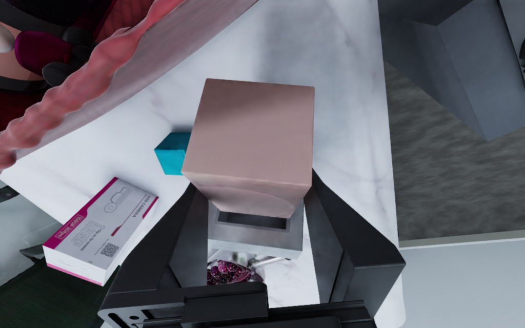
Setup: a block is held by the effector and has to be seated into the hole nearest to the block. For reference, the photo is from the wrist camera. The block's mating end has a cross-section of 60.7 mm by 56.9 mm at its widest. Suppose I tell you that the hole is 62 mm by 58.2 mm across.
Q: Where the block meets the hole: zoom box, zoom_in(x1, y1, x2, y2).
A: zoom_in(100, 30, 350, 280)
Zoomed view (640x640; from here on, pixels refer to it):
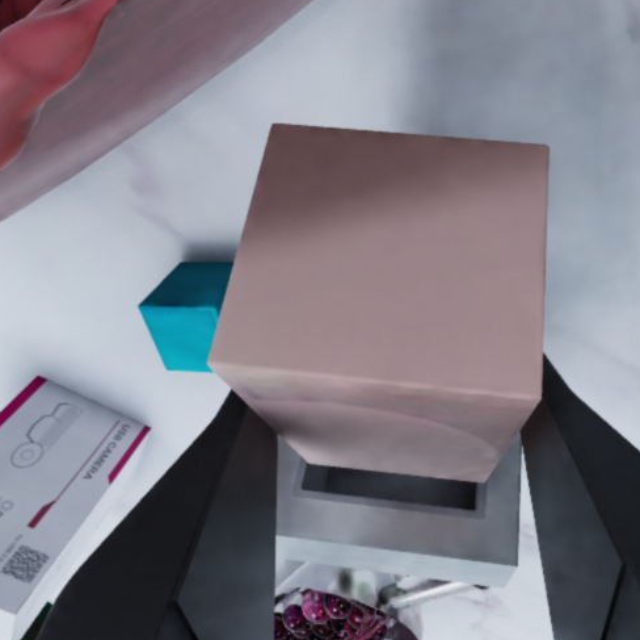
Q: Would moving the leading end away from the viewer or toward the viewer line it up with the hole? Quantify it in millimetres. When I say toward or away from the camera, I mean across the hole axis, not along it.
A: 5 mm toward
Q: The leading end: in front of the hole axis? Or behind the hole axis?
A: Behind
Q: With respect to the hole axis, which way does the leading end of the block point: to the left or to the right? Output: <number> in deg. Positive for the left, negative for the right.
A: +1
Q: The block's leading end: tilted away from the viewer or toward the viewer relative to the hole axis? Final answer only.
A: Away
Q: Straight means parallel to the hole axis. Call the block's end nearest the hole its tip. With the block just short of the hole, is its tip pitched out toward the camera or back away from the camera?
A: Back away from the camera
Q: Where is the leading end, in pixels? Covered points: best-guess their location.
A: (405, 393)
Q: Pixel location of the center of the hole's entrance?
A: (399, 422)
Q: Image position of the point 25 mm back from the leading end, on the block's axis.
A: (403, 370)
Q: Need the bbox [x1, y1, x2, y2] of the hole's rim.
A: [300, 348, 488, 510]
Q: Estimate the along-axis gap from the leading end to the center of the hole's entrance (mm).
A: 13
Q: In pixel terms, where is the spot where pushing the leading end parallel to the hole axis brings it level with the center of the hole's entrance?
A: (407, 408)
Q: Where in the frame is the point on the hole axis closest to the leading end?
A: (397, 407)
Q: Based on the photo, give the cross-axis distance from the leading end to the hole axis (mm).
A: 6
